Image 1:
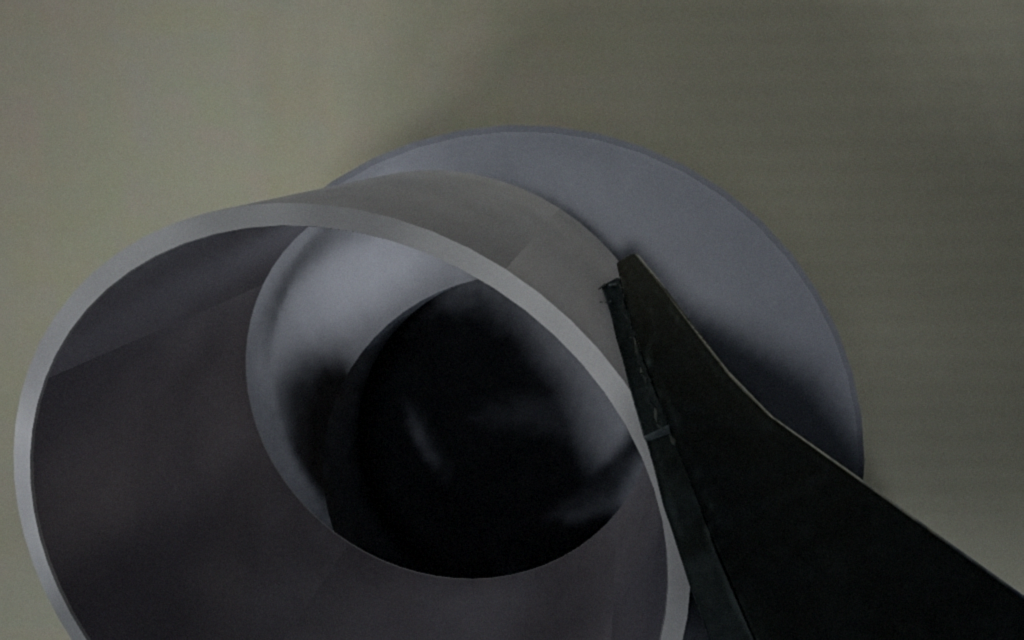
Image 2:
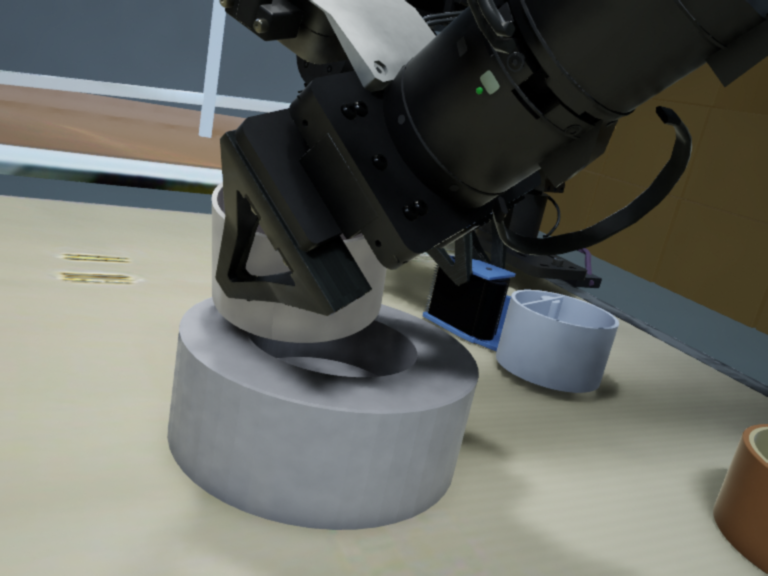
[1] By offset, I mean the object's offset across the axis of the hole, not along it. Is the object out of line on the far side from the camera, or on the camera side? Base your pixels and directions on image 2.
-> On the far side from the camera, 12 mm.
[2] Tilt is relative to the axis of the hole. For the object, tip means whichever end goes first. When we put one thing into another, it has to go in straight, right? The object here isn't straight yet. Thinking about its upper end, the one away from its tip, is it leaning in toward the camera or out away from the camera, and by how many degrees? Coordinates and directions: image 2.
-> In toward the camera, 13.7 degrees.
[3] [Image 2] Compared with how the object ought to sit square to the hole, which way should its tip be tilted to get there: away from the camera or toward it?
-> Toward it
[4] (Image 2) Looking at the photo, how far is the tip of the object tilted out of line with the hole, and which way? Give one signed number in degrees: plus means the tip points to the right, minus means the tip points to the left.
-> 3.8°
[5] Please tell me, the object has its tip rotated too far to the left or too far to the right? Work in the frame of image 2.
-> Too far to the right.
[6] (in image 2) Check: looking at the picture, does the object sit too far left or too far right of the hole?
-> Too far left
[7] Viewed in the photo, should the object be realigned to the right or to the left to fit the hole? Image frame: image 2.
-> Right
